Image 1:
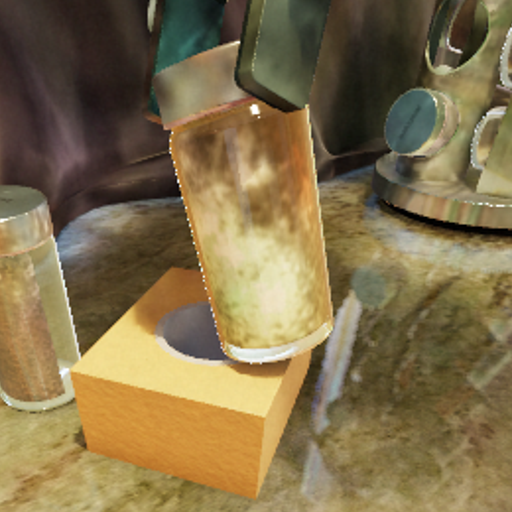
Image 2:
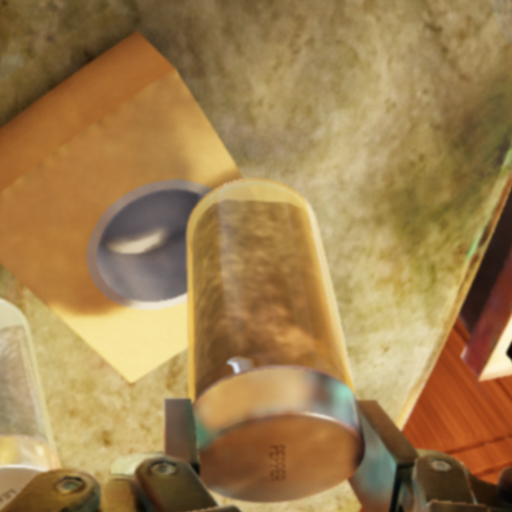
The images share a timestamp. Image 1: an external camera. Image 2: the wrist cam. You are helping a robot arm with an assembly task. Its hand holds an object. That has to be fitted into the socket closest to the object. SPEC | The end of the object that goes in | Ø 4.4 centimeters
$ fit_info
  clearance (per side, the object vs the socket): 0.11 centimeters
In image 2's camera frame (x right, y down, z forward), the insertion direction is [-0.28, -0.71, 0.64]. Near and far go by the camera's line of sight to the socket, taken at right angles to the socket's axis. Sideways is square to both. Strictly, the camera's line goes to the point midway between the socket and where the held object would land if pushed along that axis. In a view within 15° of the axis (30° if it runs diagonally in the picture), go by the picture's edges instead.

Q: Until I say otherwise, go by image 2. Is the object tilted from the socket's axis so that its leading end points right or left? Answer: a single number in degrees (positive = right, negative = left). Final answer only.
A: 17.7
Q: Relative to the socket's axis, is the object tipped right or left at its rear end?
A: left
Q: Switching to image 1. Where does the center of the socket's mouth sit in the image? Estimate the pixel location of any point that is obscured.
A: (216,330)
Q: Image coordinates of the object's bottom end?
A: (277,339)
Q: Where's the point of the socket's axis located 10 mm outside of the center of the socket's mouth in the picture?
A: (216,309)
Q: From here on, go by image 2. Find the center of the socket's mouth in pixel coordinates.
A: (163,248)
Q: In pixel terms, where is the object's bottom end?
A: (251,228)
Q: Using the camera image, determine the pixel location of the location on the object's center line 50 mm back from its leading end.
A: (264,337)
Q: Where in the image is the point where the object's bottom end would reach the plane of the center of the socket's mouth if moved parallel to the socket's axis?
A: (244,218)
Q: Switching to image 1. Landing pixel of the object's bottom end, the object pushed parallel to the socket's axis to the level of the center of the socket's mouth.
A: (275,353)
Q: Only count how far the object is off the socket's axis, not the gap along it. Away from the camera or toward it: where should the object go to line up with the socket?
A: Away from it
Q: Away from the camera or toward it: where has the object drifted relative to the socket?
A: Toward it
